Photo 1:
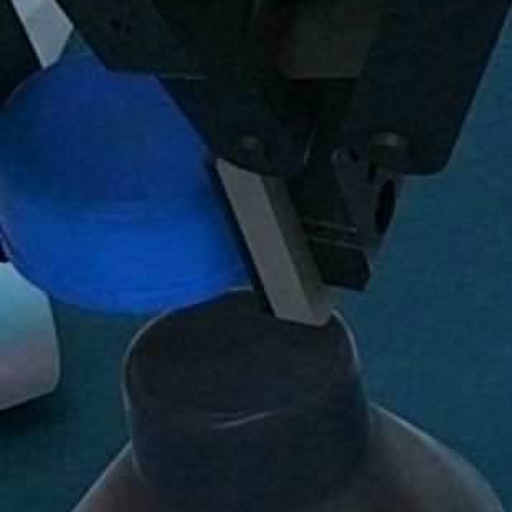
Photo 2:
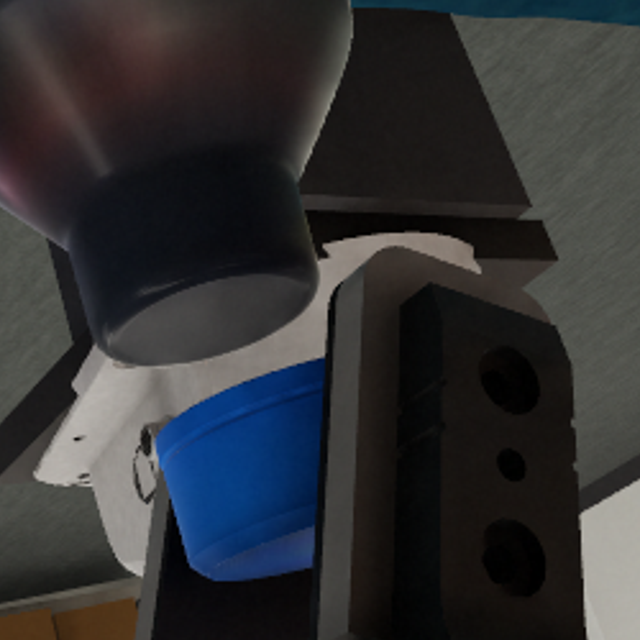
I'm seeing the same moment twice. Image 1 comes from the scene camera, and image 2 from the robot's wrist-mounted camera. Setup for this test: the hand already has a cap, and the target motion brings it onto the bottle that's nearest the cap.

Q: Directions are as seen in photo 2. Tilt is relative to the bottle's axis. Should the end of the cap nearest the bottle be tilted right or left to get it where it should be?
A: left
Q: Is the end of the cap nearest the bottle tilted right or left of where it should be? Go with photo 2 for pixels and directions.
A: right
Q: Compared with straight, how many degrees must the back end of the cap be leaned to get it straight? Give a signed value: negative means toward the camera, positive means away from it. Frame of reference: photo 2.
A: -4°
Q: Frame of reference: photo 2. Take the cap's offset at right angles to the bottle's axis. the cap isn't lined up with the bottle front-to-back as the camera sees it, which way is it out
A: forward, toward the camera
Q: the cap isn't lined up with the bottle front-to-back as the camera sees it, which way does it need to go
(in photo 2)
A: back, away from the camera
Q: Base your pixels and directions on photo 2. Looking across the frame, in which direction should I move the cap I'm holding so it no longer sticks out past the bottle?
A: To the left.
